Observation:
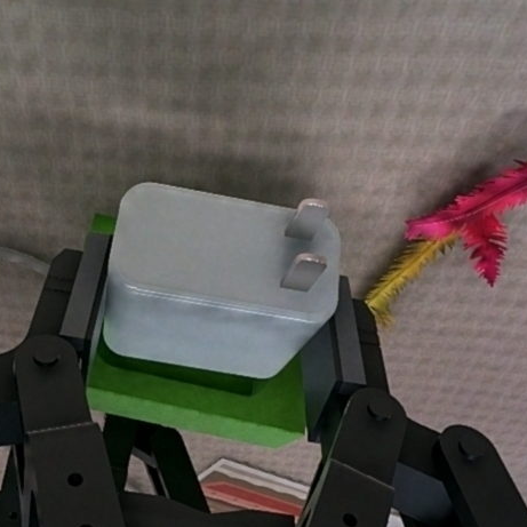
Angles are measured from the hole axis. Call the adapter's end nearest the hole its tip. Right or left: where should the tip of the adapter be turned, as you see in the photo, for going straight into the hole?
left
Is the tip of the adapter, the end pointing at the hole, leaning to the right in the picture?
Yes
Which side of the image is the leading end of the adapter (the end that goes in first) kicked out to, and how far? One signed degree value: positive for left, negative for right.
-4°
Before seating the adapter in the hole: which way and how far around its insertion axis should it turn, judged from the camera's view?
clockwise 2°
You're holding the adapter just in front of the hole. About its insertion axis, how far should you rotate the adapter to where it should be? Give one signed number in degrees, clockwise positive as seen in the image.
+2°
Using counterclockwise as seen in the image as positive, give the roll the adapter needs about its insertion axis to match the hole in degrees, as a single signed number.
-2
